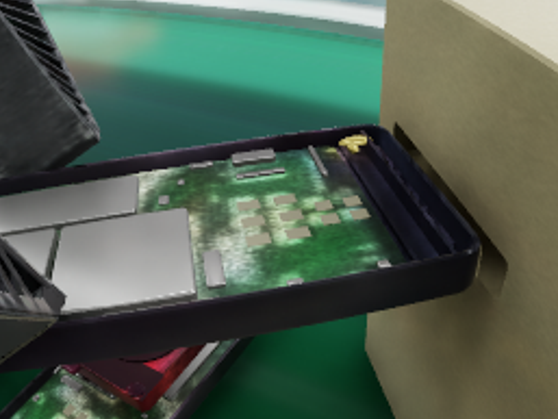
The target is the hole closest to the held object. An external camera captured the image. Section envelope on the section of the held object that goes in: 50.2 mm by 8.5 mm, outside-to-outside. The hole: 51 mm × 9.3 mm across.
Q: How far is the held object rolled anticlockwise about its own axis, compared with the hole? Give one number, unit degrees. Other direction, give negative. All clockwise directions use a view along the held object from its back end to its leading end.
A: 3
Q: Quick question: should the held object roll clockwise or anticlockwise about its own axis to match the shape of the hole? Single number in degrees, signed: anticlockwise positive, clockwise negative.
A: -3
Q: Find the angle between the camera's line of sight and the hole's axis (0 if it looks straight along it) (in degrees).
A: 66
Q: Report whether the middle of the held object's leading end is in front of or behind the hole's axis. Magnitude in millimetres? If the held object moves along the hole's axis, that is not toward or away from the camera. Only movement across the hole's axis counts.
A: 1.6 mm in front
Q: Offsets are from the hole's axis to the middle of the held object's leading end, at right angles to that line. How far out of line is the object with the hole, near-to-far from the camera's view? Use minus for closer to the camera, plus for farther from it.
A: -1.6 mm
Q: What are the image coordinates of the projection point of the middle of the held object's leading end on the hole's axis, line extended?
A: (424, 201)
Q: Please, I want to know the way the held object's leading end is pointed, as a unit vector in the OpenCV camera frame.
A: [0.95, -0.15, 0.26]
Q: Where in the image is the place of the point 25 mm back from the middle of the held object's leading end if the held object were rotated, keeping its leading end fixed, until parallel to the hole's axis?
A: (297, 212)
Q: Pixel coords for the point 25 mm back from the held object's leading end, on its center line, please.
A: (297, 213)
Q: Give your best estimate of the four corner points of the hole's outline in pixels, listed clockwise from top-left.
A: (394, 120), (509, 263), (497, 304), (391, 155)
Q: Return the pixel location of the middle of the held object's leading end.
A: (426, 192)
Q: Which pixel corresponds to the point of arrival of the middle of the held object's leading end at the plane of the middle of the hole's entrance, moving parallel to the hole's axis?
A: (441, 189)
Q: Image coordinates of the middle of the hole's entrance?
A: (439, 199)
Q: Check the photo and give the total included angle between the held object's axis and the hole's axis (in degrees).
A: 0
